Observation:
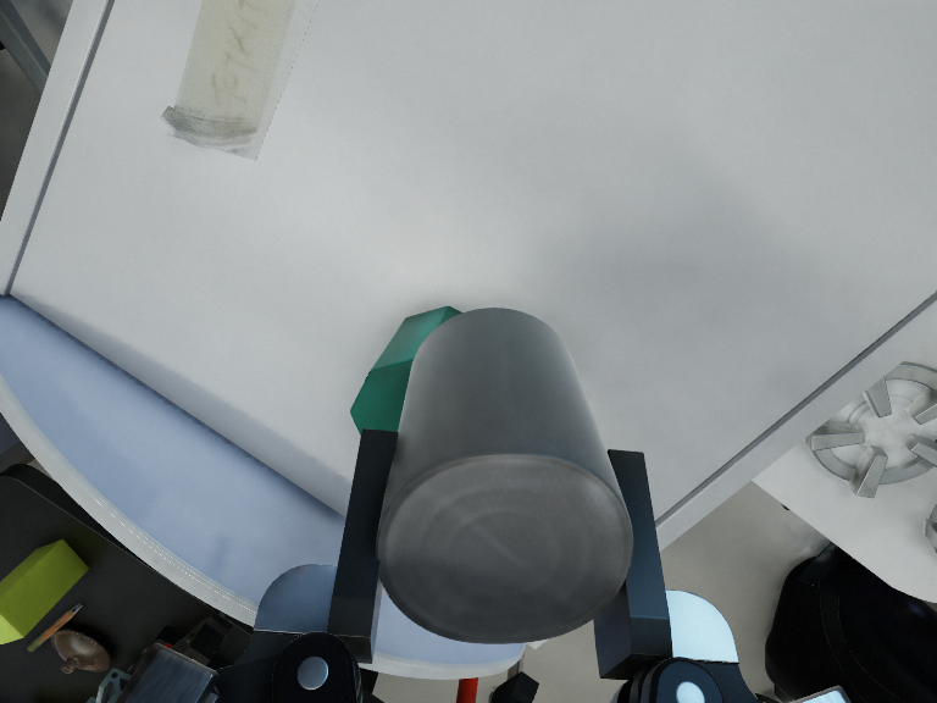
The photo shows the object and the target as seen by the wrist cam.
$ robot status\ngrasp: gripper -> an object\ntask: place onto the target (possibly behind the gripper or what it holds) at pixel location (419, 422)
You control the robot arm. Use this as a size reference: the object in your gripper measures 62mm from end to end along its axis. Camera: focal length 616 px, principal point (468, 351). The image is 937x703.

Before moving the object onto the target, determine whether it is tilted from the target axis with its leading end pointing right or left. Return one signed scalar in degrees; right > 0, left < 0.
-8
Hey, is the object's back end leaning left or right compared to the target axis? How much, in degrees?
Right, 8°
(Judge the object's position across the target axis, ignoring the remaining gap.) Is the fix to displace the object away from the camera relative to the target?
Yes
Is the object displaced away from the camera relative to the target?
No
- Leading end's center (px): (492, 383)
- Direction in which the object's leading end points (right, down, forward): [0.00, -0.43, 0.90]
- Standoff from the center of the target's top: 4.1 mm
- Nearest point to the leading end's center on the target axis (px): (415, 430)
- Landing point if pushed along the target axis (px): (494, 376)
